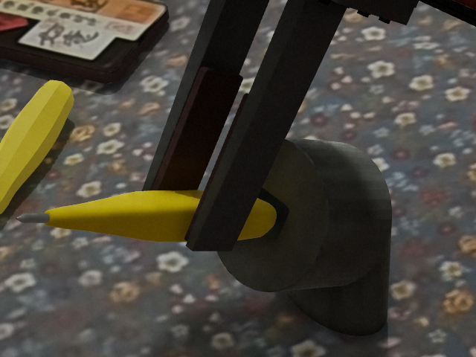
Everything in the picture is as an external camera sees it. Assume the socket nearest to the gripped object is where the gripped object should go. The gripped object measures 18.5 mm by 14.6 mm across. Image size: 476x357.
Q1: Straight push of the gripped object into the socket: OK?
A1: Not yet. Twist the gripped object 10° clockwise, as seen from its back end. Then push it straight in.

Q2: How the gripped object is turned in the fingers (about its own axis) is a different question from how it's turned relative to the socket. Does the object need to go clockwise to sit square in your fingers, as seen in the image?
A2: Yes

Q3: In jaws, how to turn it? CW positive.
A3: +8°

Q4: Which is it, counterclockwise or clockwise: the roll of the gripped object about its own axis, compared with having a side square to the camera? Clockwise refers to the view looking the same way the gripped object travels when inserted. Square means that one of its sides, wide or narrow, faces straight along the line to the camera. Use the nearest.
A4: clockwise
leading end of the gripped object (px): (263, 214)
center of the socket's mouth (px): (265, 214)
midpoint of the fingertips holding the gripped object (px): (184, 226)
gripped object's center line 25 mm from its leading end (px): (217, 215)
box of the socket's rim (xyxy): [240, 182, 291, 245]
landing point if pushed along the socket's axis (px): (265, 214)
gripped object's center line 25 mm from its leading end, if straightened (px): (217, 214)
